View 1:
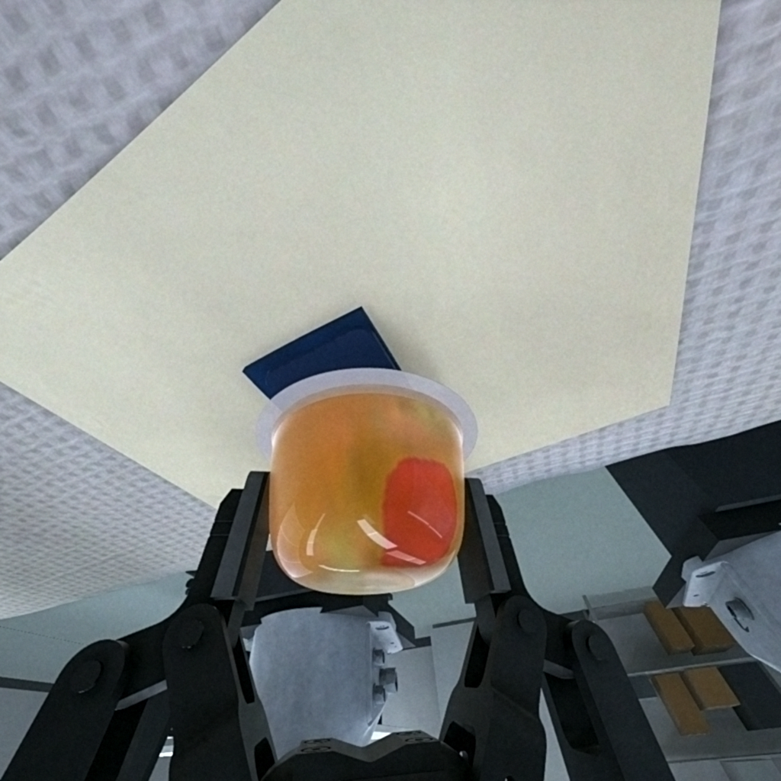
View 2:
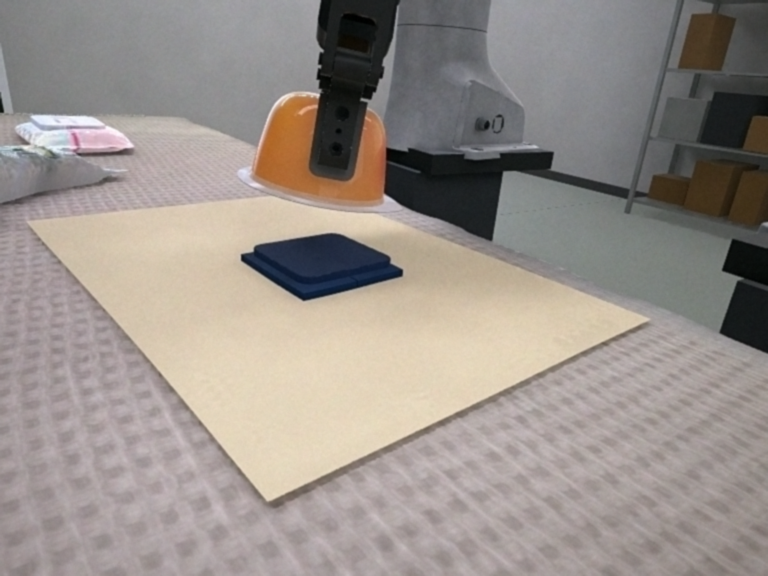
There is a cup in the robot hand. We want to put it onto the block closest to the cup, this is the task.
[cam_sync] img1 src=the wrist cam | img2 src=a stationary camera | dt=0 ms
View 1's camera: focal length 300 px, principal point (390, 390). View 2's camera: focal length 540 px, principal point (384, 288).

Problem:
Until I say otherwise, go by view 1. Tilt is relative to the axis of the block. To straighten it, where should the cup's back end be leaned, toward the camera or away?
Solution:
It should be leaned toward the camera.
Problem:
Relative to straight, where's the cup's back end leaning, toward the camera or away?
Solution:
It's leaning away from the camera.
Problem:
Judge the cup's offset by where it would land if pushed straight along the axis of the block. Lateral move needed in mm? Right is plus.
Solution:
-10.6 mm
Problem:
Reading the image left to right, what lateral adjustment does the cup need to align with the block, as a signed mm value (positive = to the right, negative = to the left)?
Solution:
-10.6 mm
